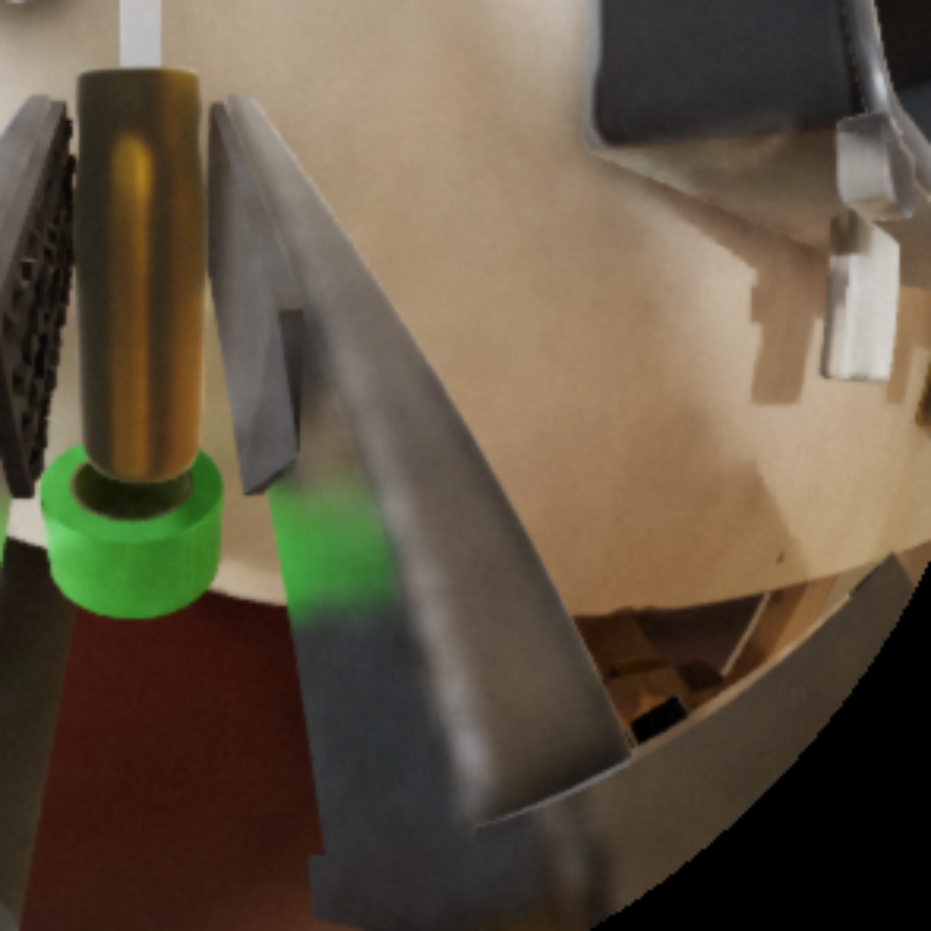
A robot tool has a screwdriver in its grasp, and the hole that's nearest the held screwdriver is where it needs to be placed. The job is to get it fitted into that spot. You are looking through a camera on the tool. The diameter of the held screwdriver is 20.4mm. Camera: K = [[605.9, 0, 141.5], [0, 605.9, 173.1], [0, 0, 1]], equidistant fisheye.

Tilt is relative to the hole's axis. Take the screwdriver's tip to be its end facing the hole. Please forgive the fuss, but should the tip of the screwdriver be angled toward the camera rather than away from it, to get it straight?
No

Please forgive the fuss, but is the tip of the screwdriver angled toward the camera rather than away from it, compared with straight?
Yes

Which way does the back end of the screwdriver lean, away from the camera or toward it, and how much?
Away from the camera, 1.8 degrees.

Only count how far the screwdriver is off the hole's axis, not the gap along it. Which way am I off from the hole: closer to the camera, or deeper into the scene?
Closer to the camera.

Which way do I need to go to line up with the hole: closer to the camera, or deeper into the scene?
Deeper into the scene.

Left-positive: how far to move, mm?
2.0 mm

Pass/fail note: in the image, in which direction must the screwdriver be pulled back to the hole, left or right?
Left
